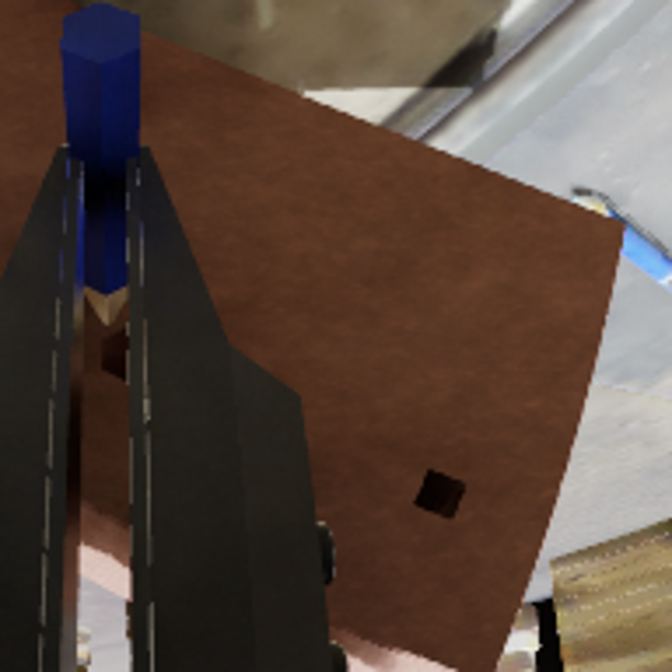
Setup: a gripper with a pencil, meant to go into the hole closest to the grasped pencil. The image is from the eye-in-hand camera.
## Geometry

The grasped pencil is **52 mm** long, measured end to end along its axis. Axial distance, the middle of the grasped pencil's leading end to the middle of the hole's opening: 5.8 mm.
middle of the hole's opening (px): (131, 353)
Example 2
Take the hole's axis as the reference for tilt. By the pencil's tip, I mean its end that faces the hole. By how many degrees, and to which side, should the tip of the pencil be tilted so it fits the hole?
2° to the left
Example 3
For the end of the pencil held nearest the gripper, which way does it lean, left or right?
left
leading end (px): (108, 321)
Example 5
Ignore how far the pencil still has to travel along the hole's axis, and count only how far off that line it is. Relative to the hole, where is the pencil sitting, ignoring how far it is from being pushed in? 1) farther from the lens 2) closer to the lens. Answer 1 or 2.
1
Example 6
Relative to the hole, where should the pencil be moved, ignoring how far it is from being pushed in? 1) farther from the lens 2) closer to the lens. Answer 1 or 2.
2
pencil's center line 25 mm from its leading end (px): (105, 211)
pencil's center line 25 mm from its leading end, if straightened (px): (111, 214)
